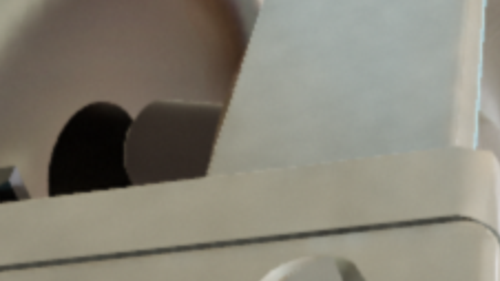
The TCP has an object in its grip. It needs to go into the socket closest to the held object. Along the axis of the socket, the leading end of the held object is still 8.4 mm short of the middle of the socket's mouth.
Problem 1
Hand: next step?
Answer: Shift the object 4.9 mm down in the image and 2.1 mm toward the camera. Then push it straight in.

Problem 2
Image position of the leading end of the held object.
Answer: (153, 147)

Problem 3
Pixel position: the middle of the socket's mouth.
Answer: (97, 171)

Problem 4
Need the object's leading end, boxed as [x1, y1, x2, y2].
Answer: [120, 98, 185, 197]

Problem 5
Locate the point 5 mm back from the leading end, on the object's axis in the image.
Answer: (179, 152)

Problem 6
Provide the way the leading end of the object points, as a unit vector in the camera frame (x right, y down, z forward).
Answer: [-0.79, -0.12, 0.60]

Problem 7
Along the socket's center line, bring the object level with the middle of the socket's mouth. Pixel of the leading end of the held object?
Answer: (111, 141)
